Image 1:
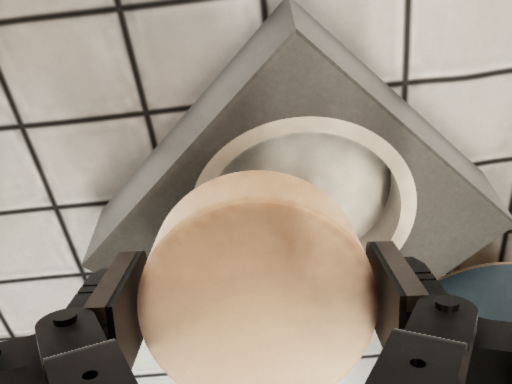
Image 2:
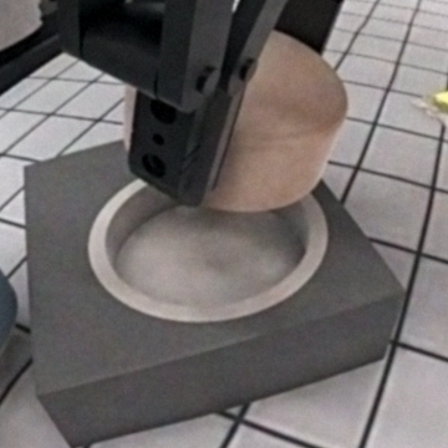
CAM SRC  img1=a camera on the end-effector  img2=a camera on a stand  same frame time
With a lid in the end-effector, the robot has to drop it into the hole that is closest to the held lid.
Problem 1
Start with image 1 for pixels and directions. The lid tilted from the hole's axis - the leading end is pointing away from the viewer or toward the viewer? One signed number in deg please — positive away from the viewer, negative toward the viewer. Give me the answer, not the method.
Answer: +16

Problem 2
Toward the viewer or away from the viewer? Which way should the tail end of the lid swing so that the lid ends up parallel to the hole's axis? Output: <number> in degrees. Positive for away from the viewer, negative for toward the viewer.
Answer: +16

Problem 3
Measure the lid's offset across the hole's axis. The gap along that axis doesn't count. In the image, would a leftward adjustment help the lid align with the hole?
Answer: No

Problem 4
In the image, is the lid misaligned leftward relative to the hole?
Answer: Yes
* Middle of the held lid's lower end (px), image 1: (256, 269)
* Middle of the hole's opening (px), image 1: (303, 217)
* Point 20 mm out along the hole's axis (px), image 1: (308, 257)
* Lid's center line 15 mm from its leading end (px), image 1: (257, 294)
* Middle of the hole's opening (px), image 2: (206, 226)
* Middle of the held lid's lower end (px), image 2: (225, 136)
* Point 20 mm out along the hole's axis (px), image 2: (200, 176)
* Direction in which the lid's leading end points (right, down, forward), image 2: [-0.07, 0.55, 0.83]
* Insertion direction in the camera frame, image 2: [0.15, 0.67, 0.73]
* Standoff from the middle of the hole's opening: 0.0246 m
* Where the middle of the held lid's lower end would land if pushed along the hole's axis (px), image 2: (230, 198)
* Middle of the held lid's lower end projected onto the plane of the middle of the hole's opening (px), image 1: (255, 219)

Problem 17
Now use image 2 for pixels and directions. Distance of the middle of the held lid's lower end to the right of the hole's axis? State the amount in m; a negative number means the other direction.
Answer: +0.0088

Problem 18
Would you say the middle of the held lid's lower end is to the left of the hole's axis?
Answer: No
